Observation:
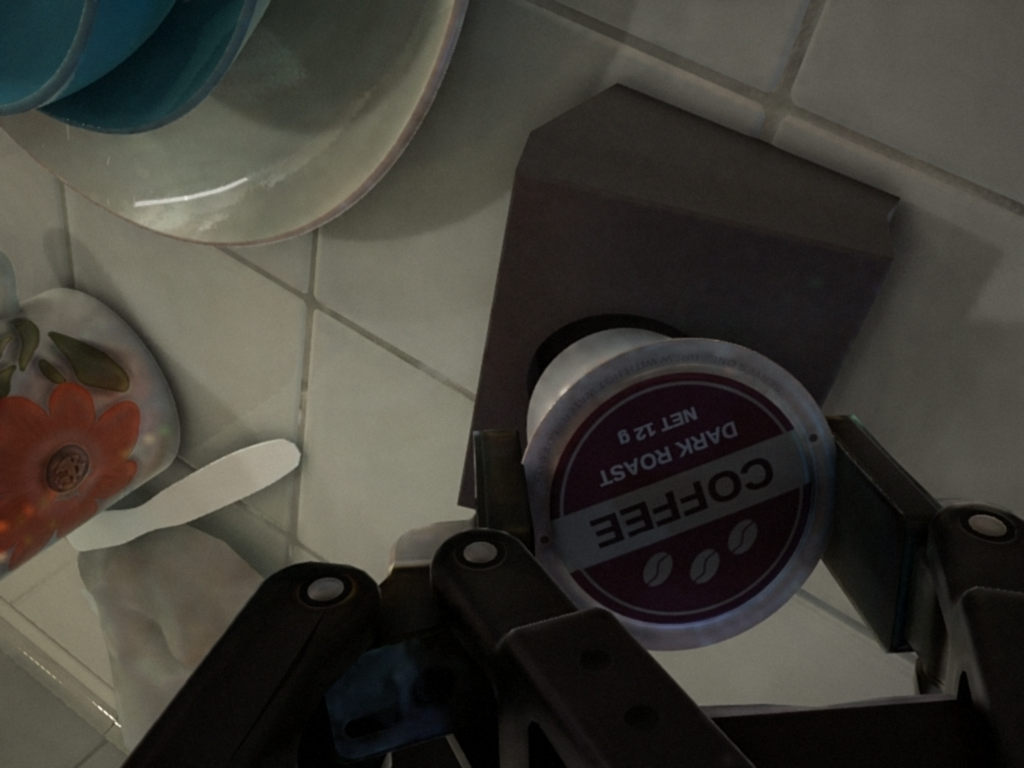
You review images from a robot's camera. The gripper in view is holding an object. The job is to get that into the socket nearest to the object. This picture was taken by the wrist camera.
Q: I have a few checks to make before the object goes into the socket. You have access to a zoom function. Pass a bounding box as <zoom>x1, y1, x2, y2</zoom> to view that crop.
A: <zoom>380, 220, 840, 680</zoom>
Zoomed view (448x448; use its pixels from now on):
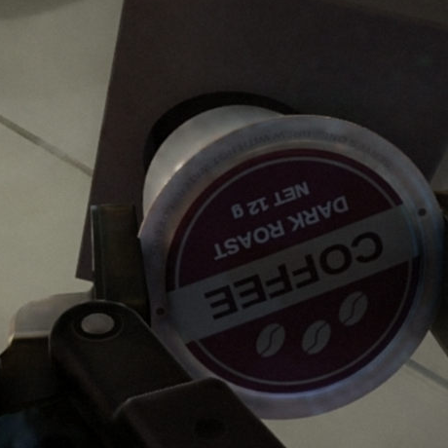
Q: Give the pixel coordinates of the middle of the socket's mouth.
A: (236, 169)
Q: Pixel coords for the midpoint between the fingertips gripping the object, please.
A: (268, 244)
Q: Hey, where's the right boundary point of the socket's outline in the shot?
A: (332, 185)
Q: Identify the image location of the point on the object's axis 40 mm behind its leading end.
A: (284, 262)
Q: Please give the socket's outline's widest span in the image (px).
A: 192 px
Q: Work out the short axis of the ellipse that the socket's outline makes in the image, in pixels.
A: 145 px
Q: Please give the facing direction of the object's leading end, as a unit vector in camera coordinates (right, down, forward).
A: [-0.10, -0.24, 0.97]
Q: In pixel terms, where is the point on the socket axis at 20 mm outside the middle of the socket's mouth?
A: (225, 235)
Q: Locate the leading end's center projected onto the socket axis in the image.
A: (232, 197)
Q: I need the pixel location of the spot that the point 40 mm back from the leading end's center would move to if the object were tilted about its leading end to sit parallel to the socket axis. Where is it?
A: (208, 348)
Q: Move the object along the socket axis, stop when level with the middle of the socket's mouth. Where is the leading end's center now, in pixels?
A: (238, 166)
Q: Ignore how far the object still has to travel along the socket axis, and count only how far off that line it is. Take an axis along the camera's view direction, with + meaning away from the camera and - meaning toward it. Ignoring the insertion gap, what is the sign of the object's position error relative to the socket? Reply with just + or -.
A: -
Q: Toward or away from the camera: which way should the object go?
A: Away from the camera
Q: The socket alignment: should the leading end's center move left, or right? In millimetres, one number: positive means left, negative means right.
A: 0
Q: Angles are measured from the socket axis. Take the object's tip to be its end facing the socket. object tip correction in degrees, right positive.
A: 14
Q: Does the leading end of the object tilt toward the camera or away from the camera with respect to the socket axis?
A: Away
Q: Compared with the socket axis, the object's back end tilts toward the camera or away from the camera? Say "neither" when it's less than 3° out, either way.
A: Toward
